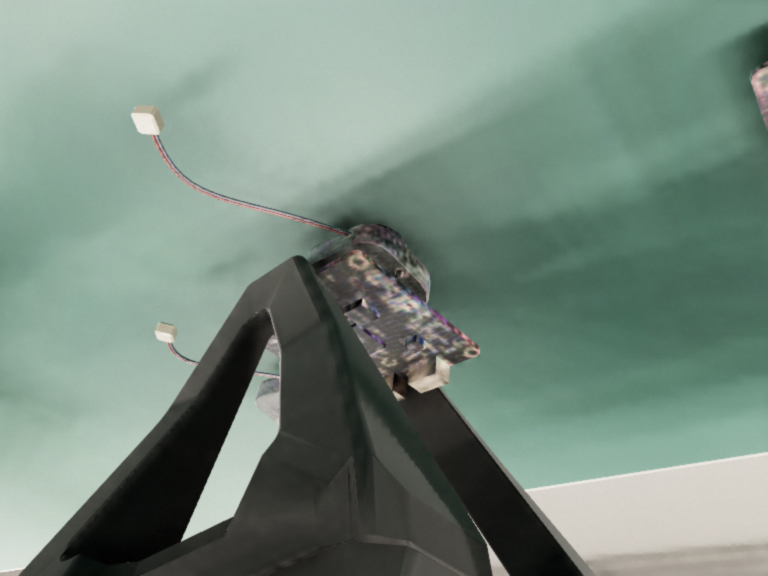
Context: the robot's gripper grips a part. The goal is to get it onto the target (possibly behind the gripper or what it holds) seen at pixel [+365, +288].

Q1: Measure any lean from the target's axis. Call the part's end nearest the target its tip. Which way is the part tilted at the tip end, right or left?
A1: Left
